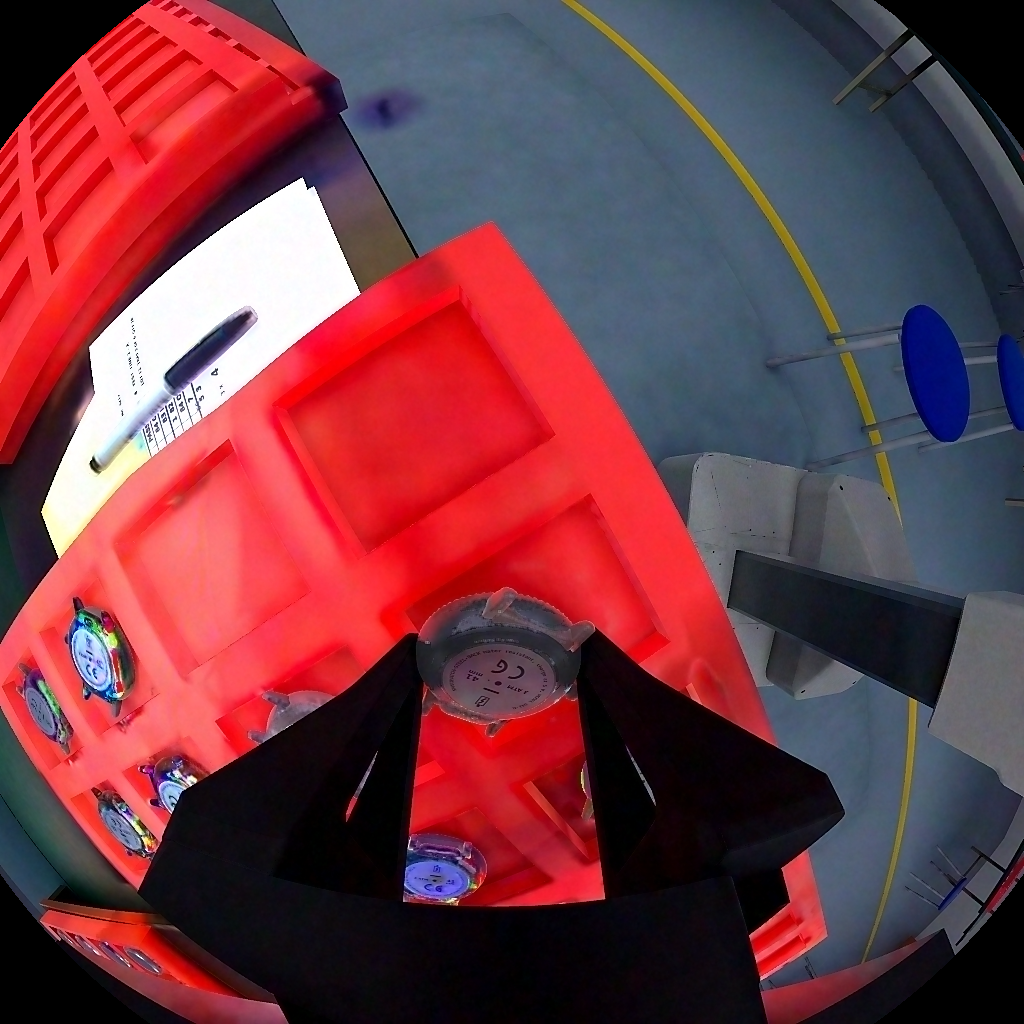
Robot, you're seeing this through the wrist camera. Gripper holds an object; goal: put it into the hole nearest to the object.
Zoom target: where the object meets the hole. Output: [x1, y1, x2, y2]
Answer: [230, 310, 790, 870]
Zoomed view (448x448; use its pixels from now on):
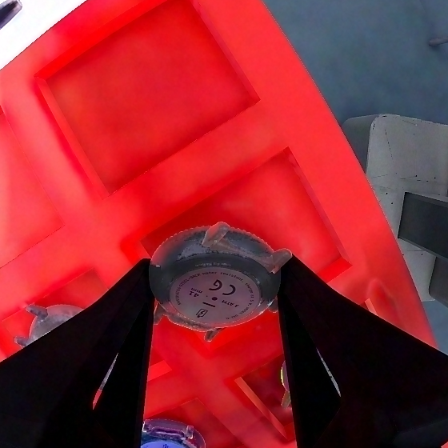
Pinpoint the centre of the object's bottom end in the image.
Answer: [214, 272]
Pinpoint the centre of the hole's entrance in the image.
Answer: [247, 258]
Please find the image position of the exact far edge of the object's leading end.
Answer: [231, 310]
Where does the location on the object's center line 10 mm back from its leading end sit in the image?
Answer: [214, 295]
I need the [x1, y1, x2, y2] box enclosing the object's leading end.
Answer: [150, 222, 279, 311]
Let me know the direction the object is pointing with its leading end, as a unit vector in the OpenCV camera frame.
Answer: [-0.02, -0.46, 0.89]
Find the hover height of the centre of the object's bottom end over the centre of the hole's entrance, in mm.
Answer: 14 mm
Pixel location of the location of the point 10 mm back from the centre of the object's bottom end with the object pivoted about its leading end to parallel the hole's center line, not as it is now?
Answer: [216, 284]
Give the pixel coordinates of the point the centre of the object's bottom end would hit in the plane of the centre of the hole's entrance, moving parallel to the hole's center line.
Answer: [213, 258]
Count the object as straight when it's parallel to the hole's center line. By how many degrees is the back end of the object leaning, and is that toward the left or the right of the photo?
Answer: 9.2°, toward the left.
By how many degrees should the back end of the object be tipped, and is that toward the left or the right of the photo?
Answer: 9.2°, toward the right.
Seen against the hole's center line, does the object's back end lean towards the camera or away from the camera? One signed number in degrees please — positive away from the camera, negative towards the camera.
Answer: +22.6
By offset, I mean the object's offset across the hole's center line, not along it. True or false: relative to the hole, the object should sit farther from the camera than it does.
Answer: True
